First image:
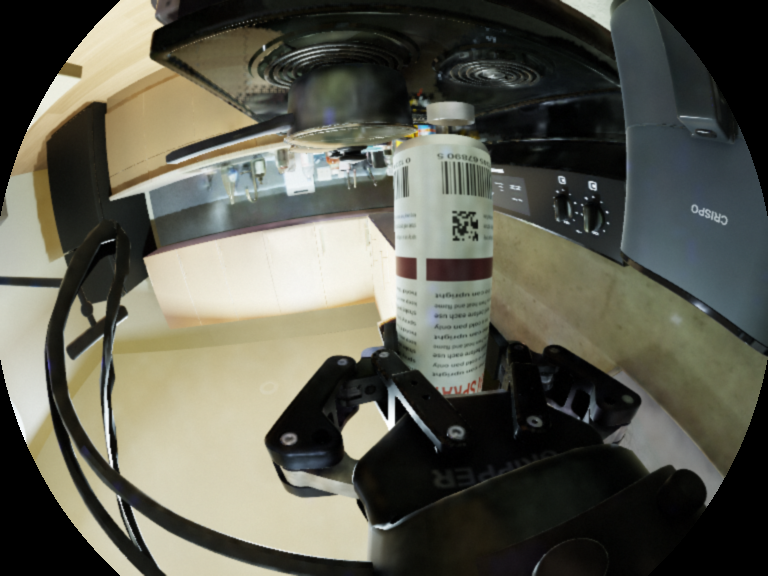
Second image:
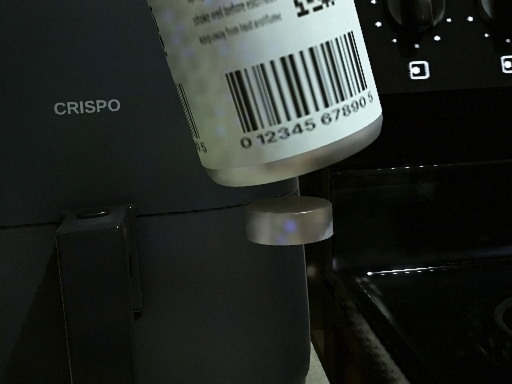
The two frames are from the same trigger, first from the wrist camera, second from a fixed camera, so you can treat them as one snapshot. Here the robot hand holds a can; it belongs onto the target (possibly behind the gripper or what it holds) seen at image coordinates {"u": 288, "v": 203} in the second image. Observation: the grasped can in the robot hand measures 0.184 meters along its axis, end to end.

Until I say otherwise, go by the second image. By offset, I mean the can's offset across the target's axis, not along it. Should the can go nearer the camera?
No
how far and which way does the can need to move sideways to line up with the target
3.0 mm left
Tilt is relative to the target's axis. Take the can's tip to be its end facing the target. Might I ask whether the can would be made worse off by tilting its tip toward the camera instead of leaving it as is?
No
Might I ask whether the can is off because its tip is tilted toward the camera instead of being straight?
No
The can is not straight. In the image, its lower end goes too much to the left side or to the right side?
right
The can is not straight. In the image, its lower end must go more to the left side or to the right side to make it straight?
left
